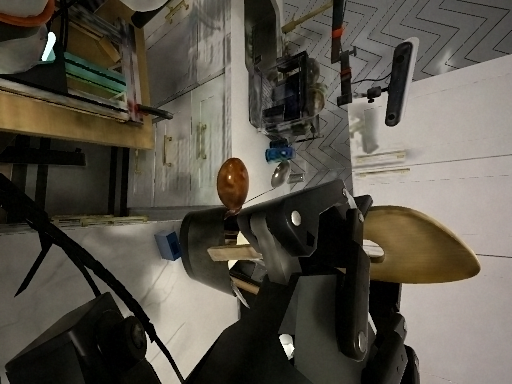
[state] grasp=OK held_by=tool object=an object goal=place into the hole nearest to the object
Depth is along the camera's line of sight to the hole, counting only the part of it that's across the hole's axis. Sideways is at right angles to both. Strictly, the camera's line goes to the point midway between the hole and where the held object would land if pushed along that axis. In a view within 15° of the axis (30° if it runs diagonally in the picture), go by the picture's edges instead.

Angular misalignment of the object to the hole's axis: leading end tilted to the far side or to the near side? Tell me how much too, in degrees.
far side, 22 degrees
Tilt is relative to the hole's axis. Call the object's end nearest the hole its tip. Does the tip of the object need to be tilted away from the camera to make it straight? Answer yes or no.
no
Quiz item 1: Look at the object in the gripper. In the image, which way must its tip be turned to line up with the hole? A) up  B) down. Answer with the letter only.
A
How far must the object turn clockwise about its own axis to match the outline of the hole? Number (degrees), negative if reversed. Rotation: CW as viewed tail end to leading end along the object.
4
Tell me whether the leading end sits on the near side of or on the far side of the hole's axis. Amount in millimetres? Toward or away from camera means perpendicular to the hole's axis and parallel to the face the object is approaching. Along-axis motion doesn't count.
Can't tell exactly from this view: probably between 6.0 mm to the near side and 5.0 mm to the far side. I'd look again from closer, or from another side.
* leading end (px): [211, 253]
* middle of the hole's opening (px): [175, 247]
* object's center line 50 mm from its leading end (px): [225, 252]
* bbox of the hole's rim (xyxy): [170, 240, 179, 255]
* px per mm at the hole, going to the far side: 0.4
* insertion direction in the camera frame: [-0.86, 0.06, 0.50]
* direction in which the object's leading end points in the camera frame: [-0.64, 0.29, 0.71]
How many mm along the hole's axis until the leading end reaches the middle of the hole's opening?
Can't tell exactly from this far: probably 93 to 136 mm. A closer look would settle it.
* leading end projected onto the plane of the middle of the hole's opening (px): [175, 247]
